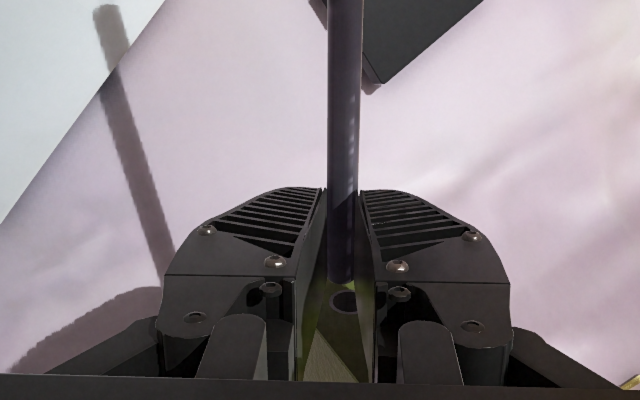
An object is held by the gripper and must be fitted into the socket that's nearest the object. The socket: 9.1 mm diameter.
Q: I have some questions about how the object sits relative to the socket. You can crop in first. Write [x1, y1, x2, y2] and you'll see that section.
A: [280, 130, 480, 330]
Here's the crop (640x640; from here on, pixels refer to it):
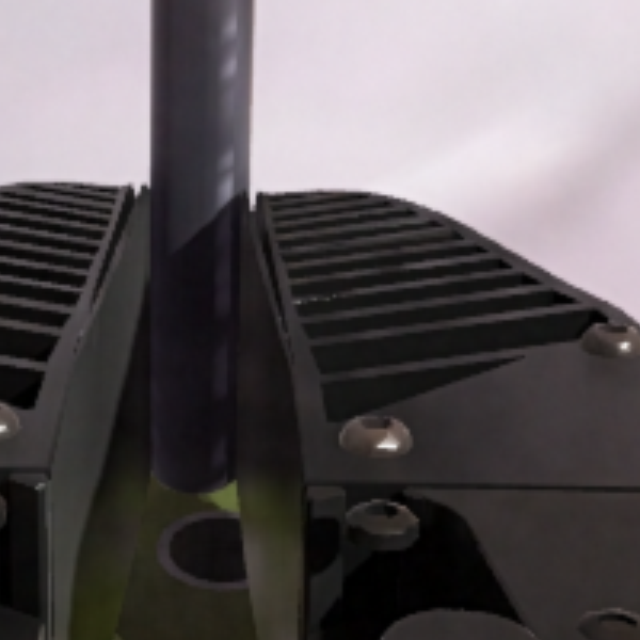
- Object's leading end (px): [195, 473]
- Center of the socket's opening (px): [222, 549]
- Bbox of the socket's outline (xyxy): [168, 517, 276, 582]
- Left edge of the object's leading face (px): [148, 472]
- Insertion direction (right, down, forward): [0.01, 0.89, 0.46]
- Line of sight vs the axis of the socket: 53 degrees
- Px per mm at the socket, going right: 11.7
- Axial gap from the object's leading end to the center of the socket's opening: 5.0 mm
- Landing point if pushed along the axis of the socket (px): [194, 521]
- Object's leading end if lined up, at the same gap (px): [223, 501]
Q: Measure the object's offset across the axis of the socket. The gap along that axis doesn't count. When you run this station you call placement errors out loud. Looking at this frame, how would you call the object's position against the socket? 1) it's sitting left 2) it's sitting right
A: 1
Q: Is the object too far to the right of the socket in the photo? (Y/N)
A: N
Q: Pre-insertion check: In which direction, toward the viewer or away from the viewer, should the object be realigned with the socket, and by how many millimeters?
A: Toward the viewer, 3.9 mm
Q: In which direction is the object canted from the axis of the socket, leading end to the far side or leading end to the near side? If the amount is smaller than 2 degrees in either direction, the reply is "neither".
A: neither
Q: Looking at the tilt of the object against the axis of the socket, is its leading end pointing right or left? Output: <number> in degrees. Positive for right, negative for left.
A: 0
